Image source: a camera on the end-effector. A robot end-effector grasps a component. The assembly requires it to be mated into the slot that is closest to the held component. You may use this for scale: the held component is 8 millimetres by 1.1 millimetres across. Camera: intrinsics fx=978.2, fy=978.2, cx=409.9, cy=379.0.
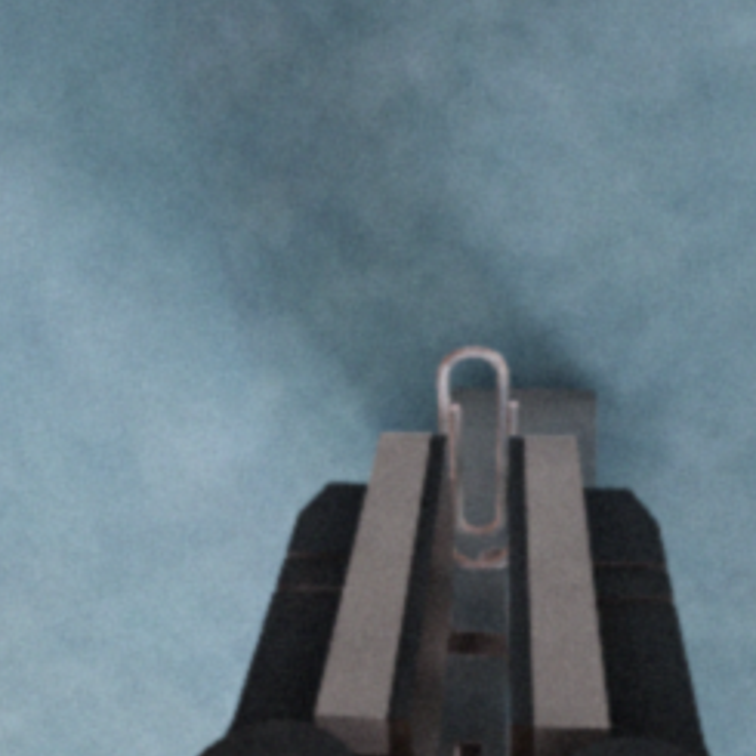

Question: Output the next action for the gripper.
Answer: Roll the component 10° clockwise, as seen from its tail end. Then push it straight in.
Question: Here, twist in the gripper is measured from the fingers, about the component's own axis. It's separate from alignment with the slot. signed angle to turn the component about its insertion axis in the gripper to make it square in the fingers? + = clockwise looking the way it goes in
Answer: +7°
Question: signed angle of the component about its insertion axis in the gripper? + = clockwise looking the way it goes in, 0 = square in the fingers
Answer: -7°
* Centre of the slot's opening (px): (483, 643)
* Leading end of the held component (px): (481, 569)
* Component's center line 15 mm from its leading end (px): (478, 459)
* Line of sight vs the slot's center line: 46°
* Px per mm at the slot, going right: 8.7
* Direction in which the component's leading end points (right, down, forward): [0.05, 0.86, 0.51]
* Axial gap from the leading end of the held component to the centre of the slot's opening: 11 mm
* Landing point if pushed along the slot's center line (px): (483, 639)
